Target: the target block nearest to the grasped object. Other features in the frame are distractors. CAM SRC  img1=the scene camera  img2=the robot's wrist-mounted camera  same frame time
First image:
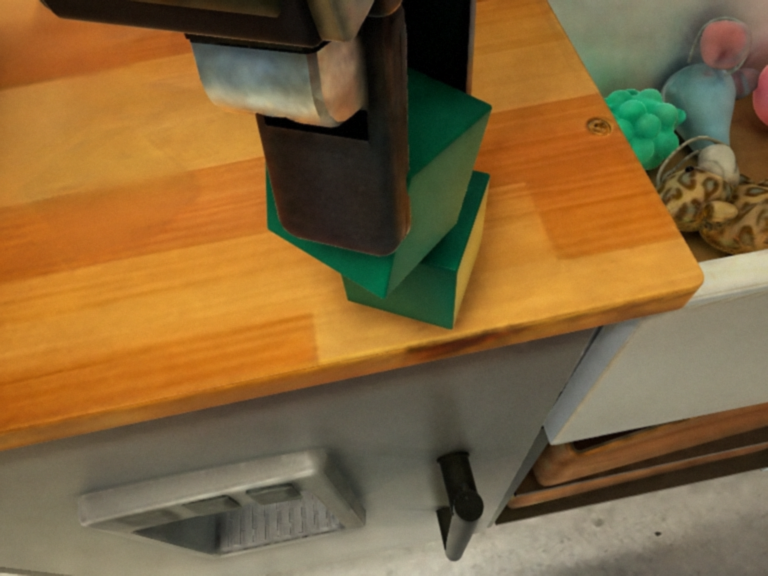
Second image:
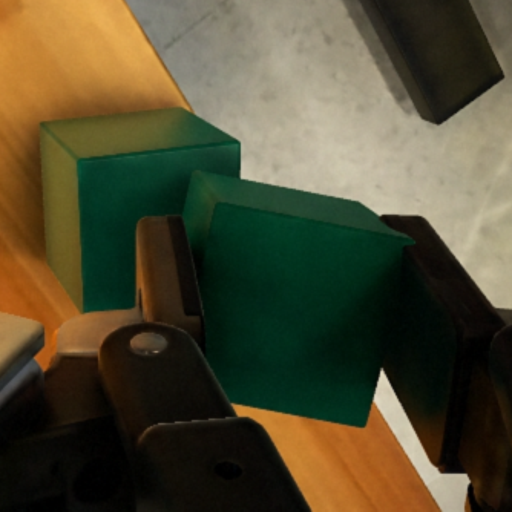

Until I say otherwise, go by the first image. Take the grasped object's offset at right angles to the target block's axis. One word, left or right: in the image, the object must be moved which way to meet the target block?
right
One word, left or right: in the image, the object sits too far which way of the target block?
left
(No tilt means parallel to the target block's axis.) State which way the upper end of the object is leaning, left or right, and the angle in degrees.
Right, 12 degrees
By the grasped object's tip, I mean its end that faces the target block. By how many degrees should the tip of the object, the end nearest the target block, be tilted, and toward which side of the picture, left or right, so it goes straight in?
12° to the right
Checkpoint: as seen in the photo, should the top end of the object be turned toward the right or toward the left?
left
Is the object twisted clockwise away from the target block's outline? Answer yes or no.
Yes
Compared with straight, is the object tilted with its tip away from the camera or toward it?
It's tilted with its tip toward the camera.
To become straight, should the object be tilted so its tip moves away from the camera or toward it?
It should be tilted so its tip moves away from the camera.
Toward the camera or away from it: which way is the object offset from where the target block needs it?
Toward
